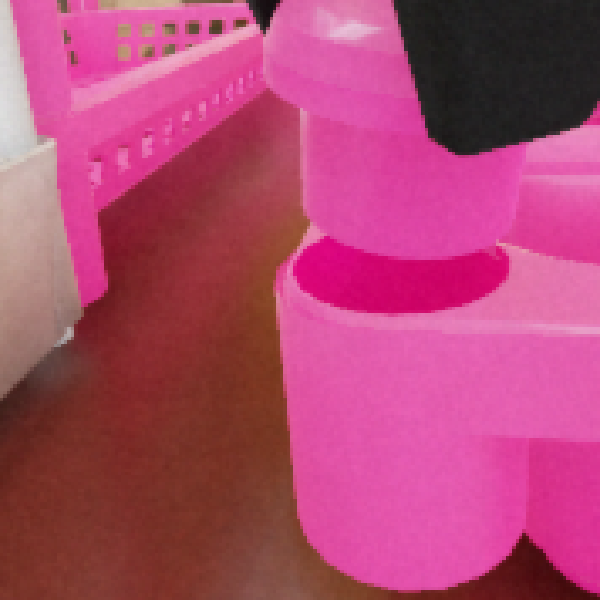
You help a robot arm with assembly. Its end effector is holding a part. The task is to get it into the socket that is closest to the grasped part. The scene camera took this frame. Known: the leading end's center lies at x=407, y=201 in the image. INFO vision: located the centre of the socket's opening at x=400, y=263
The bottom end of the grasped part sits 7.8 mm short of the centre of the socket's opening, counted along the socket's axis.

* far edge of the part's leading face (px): x=406, y=157
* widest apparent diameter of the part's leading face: 213 px
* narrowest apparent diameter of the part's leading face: 101 px
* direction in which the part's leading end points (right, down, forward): [-0.03, 0.89, 0.45]
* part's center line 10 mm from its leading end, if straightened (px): x=404, y=107
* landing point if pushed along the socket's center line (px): x=409, y=269
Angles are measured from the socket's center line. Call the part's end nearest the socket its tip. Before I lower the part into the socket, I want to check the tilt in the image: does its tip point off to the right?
No
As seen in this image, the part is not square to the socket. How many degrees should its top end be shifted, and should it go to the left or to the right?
6 degrees, to the left
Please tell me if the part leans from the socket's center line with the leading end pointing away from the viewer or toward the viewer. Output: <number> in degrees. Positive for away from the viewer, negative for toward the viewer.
9
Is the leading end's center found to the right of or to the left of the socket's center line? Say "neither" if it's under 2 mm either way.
neither
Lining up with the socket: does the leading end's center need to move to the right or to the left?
left
